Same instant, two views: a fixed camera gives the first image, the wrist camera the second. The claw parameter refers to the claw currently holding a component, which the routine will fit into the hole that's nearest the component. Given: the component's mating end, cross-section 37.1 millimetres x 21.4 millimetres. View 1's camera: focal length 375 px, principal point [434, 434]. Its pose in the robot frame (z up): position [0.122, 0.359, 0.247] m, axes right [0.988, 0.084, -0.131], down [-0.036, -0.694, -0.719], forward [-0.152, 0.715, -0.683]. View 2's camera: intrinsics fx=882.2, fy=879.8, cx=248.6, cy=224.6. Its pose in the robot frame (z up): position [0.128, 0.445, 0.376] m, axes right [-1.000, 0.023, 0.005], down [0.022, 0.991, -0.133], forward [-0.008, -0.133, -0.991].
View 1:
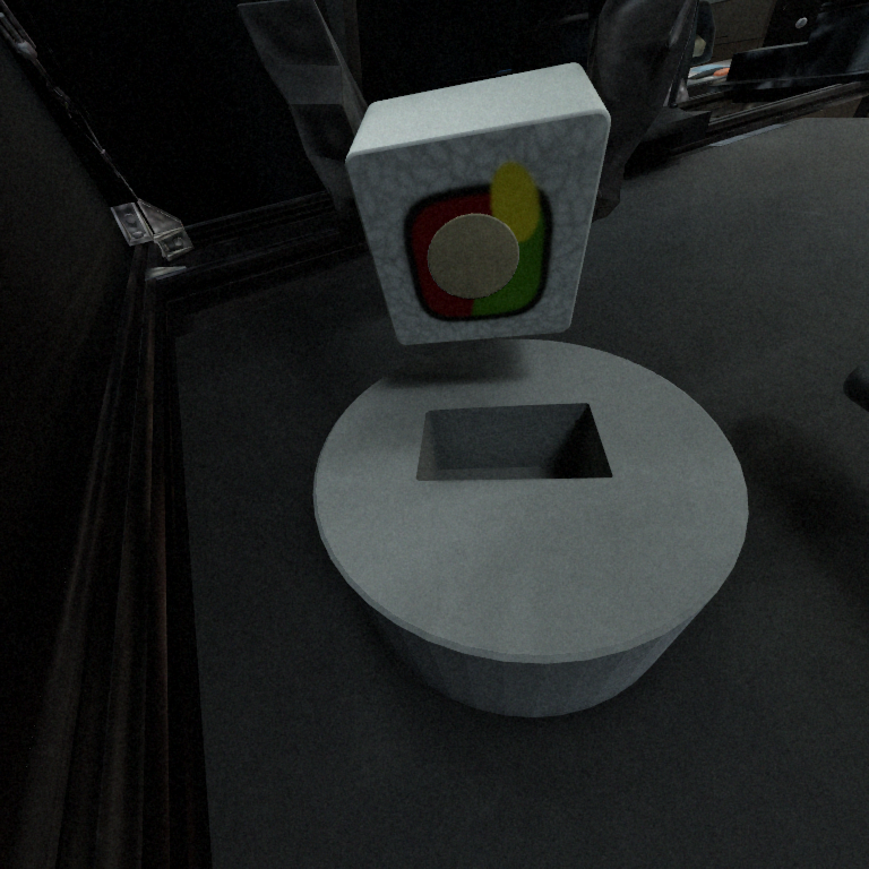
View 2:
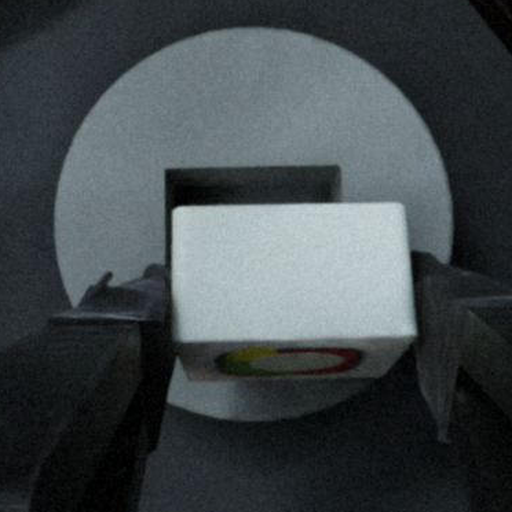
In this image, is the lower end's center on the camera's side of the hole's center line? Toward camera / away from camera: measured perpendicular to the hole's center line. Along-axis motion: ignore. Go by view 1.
No
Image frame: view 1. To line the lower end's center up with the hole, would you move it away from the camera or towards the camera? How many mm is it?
Towards, 23.7 mm
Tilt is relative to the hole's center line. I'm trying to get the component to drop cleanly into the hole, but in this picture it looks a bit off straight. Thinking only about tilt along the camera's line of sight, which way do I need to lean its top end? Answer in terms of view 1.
Away from the camera
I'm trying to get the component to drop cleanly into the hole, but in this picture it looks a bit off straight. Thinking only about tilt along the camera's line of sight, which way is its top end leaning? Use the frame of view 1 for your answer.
Toward the camera
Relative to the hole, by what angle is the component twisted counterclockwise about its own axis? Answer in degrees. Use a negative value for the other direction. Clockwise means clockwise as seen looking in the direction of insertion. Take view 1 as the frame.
0
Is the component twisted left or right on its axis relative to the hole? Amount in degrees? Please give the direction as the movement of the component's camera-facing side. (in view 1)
0°
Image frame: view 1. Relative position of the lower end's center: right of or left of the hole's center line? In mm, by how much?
Left, 5.3 mm
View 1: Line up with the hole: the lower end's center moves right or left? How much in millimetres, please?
Right, 5.3 mm
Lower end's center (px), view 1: [479, 309]
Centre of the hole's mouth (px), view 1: [507, 439]
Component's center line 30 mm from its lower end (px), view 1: [470, 160]
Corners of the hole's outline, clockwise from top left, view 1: [426, 409], [588, 402], [613, 477], [415, 481]
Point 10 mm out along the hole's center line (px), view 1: [507, 403]
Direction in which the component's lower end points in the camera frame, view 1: [0.15, 0.56, 0.82]
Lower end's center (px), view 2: [284, 326]
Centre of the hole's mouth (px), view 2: [254, 217]
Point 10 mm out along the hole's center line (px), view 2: [254, 210]
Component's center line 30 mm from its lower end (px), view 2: [293, 282]
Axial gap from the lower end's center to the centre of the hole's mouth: 18.9 mm
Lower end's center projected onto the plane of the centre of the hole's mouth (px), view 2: [280, 327]
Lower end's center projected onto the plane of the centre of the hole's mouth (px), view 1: [483, 377]
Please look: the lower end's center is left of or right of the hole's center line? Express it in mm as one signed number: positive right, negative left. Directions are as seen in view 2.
5.6
